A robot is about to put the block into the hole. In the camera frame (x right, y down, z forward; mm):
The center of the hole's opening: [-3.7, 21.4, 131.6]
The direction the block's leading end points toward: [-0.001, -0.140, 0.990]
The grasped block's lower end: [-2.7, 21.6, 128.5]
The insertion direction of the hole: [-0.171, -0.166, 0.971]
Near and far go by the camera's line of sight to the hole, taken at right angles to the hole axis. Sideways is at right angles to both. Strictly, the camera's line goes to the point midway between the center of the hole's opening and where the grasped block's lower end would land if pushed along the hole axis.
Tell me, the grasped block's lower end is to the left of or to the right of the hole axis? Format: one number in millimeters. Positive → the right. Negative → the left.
0.6
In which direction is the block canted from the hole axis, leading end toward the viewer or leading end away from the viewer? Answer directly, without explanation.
away
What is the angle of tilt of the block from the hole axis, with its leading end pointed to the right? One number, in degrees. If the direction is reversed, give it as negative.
8
